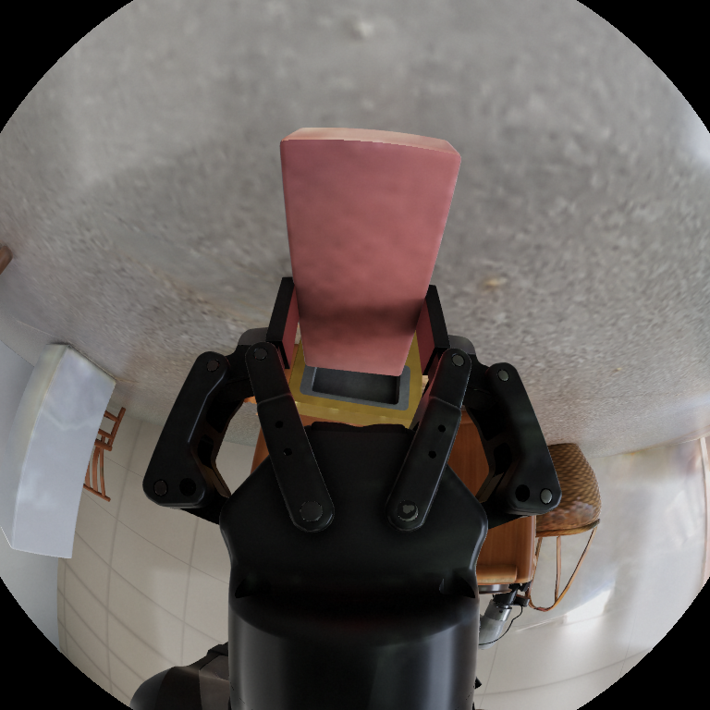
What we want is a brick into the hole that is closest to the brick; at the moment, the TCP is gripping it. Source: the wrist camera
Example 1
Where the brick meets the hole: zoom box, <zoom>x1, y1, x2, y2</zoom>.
<zoom>110, 80, 490, 460</zoom>
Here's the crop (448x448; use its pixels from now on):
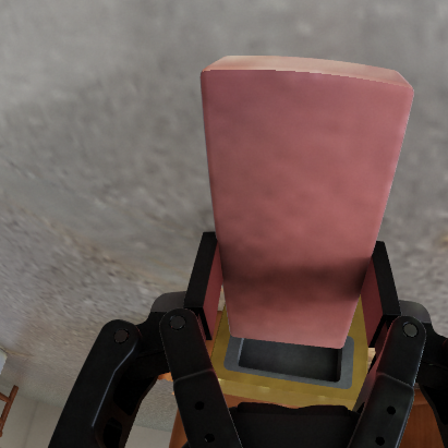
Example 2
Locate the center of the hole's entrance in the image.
(291, 352)
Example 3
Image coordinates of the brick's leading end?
(288, 325)
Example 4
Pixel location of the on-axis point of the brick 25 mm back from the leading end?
(291, 294)
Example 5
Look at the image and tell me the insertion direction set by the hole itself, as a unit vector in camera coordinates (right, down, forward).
[-0.10, 0.49, 0.86]
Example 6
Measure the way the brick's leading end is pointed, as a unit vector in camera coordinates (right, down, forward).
[-0.05, 0.59, 0.80]
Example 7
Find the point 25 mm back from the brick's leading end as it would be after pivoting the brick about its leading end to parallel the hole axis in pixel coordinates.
(294, 299)
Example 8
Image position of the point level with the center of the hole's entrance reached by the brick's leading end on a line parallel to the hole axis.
(283, 349)
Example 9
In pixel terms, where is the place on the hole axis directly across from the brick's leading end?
(297, 328)
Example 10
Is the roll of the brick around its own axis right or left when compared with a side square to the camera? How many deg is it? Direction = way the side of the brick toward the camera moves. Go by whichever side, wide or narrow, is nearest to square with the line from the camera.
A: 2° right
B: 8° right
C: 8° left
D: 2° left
D
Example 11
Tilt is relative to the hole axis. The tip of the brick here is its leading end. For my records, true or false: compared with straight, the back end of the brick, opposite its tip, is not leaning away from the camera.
False
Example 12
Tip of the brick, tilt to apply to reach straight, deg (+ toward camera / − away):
-6°
